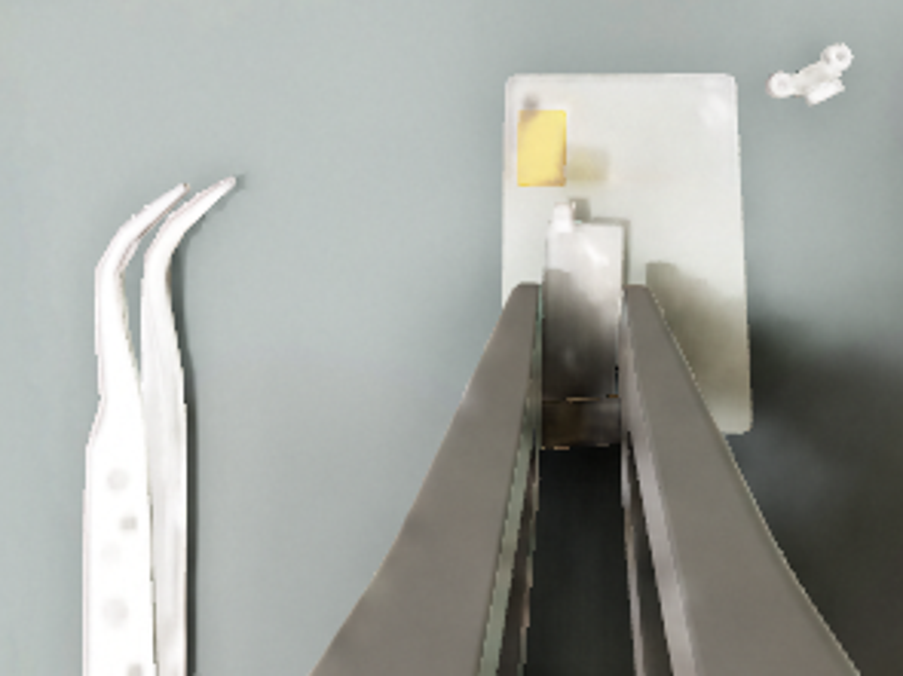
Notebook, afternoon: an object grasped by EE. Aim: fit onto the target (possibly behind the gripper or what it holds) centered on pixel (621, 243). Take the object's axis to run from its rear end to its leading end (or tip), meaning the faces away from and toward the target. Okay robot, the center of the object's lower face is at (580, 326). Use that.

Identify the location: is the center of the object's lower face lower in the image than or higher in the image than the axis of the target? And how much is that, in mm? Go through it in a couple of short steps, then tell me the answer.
Leading end at (580, 326), target at (621, 243)
Gap along the axis ≈ 2.0 mm
Pushed straight on, it lands at (580, 322)
Its miss has a component of 79.4 px down in the image
Scale that way ≈ 7.26 px/mm
Offset = 79.4 / 7.26 = 10.9 mm
So: 10.9 mm lower
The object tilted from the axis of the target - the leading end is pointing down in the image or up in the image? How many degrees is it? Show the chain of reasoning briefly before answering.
Leading end at (580, 326)
10 mm back along its center line: (581, 346)
If it were straight, that would be at (579, 347)
The difference has a component of 0.7 px up in the image
At about 8.71 px/mm, that's 0.7 / 8.71 = 0.1 mm
Its rear end leans asin(0.1 / 10) = 1° that way, so its leading end points down in the image
So: 1° down
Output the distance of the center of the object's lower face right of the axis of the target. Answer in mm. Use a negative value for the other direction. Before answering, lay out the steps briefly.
Leading end at (580, 326), target at (621, 243)
Gap along the axis ≈ 2.0 mm
Pushed straight on, it lands at (580, 322)
Its miss has a component of 41.9 px left
Scale that way ≈ 7.0 px/mm
Offset = 41.9 / 7.0 = 6.0 mm
So: -6.0
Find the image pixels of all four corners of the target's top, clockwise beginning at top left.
(504, 74), (736, 72), (754, 435), (498, 427)
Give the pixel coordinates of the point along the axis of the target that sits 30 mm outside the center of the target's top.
(640, 279)
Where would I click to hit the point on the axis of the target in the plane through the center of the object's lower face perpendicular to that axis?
(622, 245)
